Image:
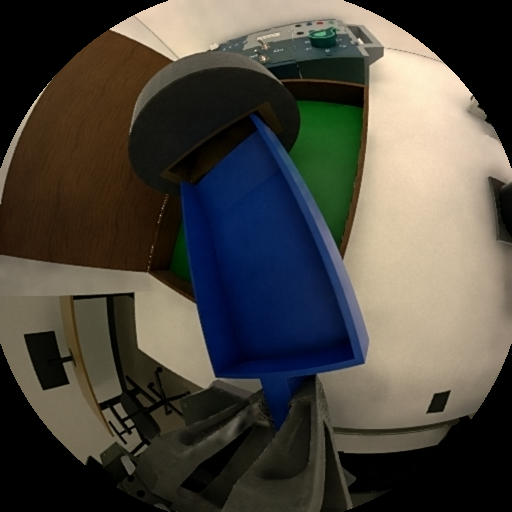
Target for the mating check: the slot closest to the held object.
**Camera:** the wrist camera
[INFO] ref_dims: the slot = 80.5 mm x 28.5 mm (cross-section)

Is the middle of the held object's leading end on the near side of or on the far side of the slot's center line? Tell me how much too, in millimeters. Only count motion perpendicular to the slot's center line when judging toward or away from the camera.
Far side, 3.4 mm

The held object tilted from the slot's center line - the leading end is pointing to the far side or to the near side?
Far side

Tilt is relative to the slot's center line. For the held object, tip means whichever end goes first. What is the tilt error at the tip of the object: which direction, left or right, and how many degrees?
Right, 2°

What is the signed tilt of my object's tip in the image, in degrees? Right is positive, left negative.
2°

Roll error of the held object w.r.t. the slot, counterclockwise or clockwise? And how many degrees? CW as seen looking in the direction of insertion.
Counterclockwise, 11°

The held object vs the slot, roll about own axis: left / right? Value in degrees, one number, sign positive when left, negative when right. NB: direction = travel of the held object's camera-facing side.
11
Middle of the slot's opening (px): (218, 149)
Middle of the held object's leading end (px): (224, 157)
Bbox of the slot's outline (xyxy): [168, 109, 272, 182]
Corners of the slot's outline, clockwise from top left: (168, 170), (258, 109), (272, 133), (191, 182)
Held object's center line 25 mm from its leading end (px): (230, 179)
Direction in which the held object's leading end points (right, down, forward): [-0.27, -0.90, 0.33]
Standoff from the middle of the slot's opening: 7.2 mm
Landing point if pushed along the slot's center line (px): (222, 151)
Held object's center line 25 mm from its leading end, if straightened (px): (232, 182)
